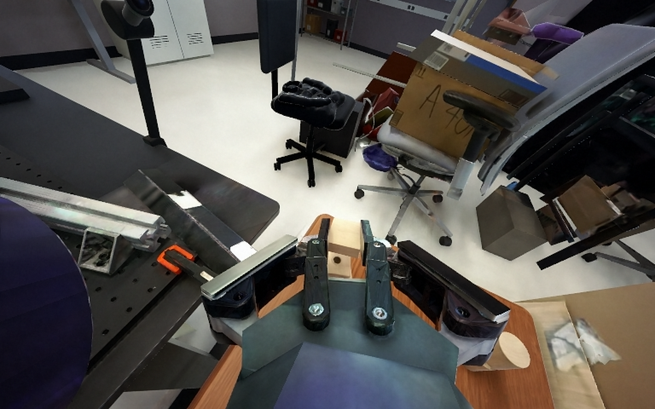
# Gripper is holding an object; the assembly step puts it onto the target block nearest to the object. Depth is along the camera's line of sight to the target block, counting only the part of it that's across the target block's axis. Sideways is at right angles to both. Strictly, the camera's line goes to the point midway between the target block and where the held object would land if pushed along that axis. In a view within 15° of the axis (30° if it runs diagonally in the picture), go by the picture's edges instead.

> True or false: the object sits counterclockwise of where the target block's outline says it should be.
False.

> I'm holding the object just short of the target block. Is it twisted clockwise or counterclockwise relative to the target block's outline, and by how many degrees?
Clockwise, 12 degrees.

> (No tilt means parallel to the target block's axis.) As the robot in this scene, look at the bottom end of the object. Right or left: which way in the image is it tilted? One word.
right

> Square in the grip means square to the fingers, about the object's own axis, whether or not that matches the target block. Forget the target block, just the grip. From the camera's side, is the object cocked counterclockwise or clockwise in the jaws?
clockwise
